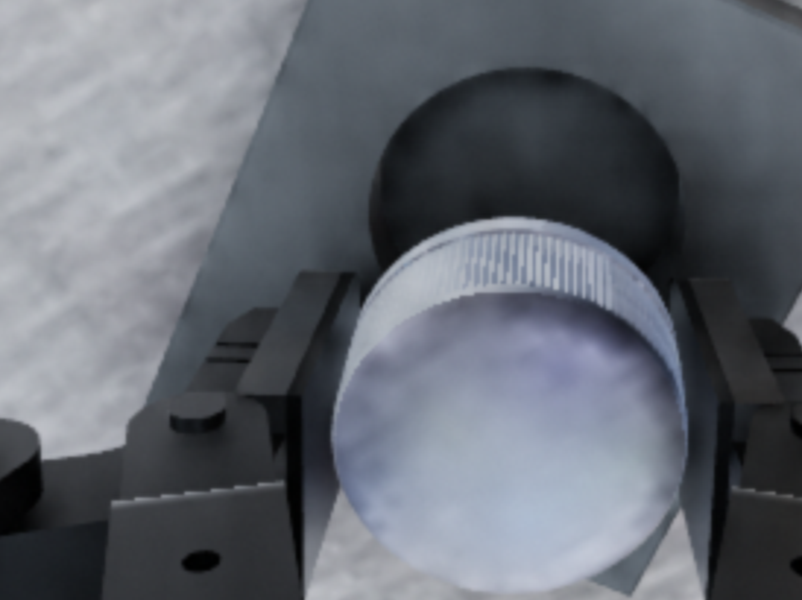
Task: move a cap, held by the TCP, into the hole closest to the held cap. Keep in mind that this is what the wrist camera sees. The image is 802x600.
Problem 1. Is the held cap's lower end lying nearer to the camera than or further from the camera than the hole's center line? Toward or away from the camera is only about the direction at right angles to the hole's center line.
Further
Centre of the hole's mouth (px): (527, 220)
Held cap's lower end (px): (515, 366)
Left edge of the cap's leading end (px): (352, 353)
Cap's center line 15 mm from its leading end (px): (510, 436)
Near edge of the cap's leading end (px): (529, 217)
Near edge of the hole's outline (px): (541, 68)
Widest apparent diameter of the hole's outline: 317 px
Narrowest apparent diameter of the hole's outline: 291 px
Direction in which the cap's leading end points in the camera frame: [-0.01, -0.30, 0.95]
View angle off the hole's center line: 23°
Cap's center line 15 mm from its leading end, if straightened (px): (509, 434)
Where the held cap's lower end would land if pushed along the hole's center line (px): (519, 319)
